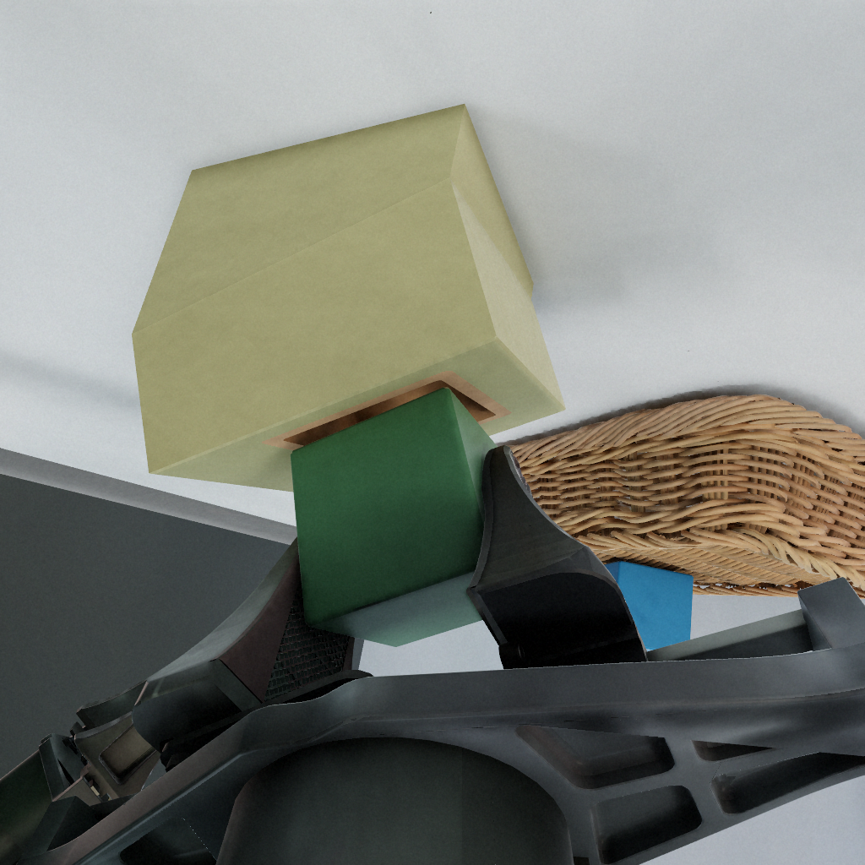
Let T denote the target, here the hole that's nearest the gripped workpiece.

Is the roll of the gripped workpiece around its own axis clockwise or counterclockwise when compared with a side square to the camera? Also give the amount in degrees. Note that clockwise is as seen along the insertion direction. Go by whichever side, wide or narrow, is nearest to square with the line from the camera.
20° counterclockwise
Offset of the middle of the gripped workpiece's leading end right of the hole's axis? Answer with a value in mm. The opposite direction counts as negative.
0
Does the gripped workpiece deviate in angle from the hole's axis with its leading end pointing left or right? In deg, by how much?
1° right
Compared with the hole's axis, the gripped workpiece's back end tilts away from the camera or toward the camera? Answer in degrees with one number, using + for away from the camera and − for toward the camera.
-14
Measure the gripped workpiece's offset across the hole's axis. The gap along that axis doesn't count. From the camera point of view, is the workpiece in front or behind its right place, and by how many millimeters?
In front, 2 mm
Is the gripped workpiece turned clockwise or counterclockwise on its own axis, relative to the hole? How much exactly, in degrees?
3° clockwise
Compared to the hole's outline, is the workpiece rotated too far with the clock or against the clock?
with
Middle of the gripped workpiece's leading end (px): (404, 451)
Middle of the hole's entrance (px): (397, 426)
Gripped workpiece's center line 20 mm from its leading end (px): (416, 511)
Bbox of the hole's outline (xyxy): [281, 378, 496, 461]
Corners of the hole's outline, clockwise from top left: (281, 440), (441, 378), (496, 415), (365, 461)
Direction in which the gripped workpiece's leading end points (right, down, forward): [-0.20, -0.84, 0.49]
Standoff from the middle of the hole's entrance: 9 mm
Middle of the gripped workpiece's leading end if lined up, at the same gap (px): (403, 453)
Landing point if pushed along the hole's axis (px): (397, 424)
